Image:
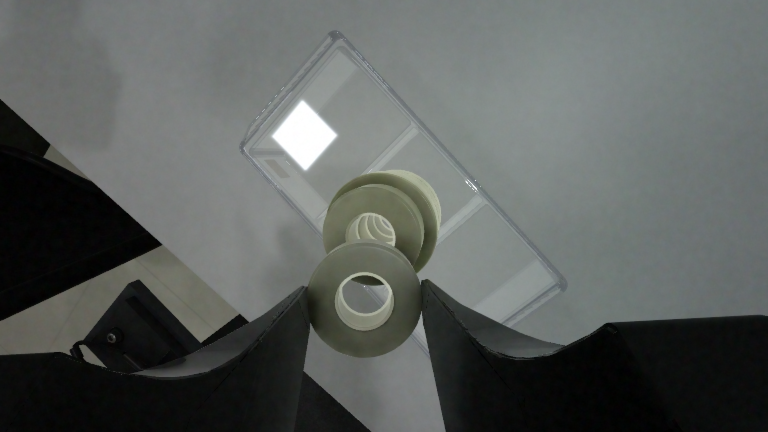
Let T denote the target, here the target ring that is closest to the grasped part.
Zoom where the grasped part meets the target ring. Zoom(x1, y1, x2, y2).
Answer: zoom(250, 132, 550, 432)
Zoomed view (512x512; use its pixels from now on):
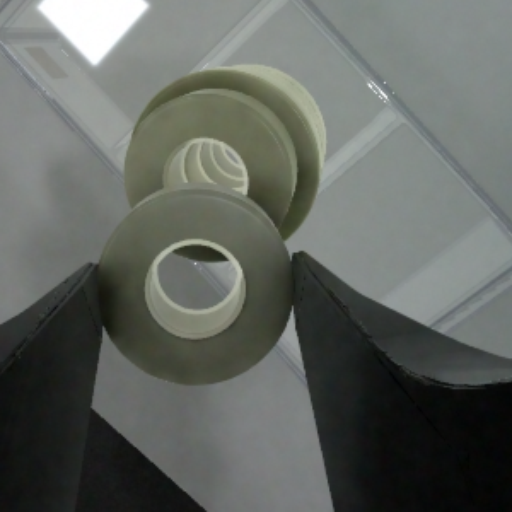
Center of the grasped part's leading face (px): (197, 270)
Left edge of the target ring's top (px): (121, 177)

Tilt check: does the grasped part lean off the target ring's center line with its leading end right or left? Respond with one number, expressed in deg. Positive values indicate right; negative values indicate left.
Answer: -12

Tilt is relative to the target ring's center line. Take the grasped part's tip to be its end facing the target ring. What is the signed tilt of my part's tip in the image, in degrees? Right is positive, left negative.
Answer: -12°
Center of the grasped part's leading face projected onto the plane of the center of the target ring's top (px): (203, 259)
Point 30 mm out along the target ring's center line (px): (174, 212)

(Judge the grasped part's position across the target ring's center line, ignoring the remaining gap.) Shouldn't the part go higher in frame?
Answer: Yes

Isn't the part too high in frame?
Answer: No
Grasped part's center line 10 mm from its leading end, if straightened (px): (187, 285)
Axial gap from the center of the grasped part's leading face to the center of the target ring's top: 7.6 mm
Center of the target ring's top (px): (204, 181)

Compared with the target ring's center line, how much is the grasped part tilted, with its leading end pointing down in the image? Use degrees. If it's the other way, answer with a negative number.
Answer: 8

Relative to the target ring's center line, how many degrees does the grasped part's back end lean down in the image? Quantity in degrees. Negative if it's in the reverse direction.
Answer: -8
